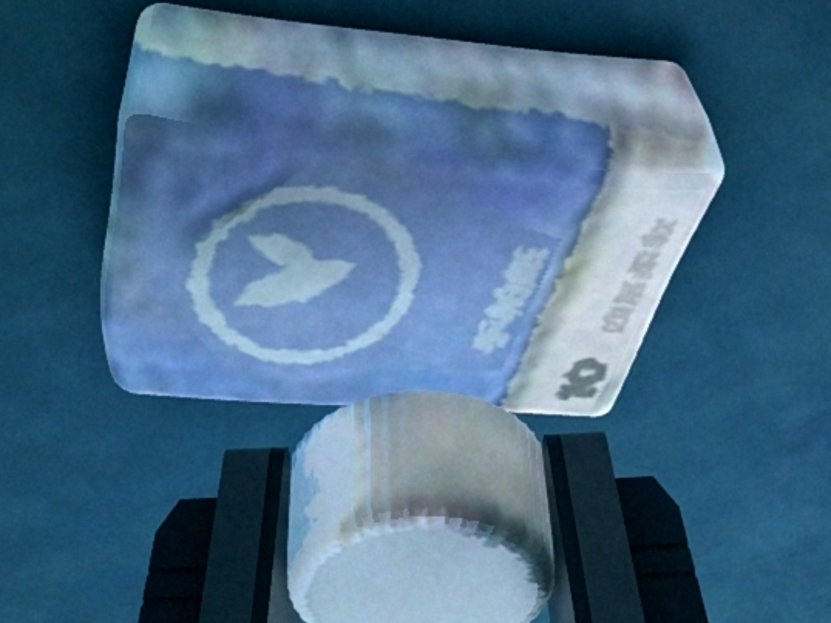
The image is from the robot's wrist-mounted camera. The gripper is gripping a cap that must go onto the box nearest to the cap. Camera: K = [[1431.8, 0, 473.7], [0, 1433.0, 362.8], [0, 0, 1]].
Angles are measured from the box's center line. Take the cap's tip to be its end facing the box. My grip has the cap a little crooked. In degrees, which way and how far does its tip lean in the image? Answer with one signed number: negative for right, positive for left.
-3°

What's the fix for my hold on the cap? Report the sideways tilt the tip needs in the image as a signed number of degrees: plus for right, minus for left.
-3°

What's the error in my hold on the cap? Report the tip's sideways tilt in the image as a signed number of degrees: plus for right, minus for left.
3°

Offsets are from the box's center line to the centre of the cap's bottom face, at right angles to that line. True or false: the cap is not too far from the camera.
True

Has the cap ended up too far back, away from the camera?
No

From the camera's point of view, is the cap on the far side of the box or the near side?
The near side

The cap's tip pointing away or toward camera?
away

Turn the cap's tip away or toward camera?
toward

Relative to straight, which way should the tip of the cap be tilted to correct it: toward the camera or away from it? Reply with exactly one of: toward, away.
toward
